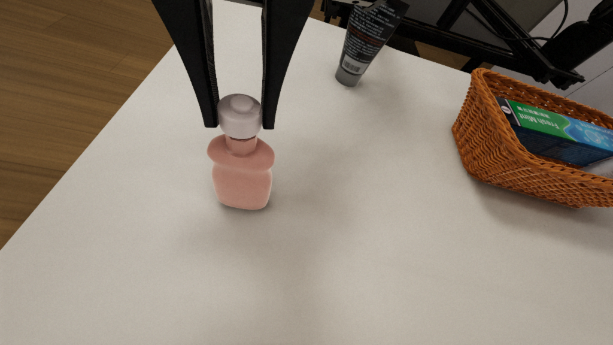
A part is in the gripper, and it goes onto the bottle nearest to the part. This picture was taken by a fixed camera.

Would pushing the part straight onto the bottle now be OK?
Not yet. Tilt the part's upper end 3° toward the viewer, pivoting on its lower end. Shift the part 3.1 mm toward the viewer. Then slide it straight on.

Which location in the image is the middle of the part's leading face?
(241, 124)

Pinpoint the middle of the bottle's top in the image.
(241, 129)

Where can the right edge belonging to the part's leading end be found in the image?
(261, 125)

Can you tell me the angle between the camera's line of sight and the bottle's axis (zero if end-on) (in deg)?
42°

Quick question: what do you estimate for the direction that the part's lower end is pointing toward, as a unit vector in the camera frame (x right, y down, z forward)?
[-0.23, 0.55, 0.80]

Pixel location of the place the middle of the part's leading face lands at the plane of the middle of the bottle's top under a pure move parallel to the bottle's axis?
(241, 126)

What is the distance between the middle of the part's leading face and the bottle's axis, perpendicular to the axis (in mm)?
3.1 mm
